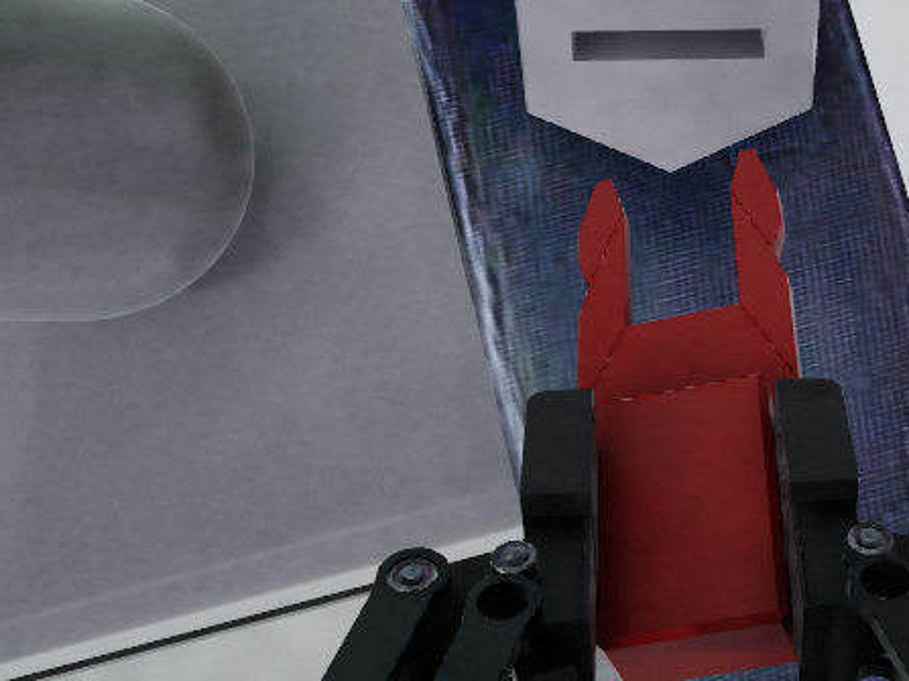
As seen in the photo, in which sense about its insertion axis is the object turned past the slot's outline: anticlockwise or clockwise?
anticlockwise
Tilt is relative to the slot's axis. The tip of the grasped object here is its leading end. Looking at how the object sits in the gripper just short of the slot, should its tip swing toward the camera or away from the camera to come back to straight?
Its tip should swing 4.0° away from the camera.
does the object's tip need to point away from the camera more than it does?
yes
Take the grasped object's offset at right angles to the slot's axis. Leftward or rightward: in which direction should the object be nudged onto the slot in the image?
Leftward
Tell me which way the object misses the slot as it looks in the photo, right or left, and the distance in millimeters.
Right, 1 millimeter
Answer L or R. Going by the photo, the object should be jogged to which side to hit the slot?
L
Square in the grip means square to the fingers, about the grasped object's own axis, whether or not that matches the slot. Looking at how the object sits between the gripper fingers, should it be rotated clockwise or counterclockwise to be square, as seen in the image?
Clockwise
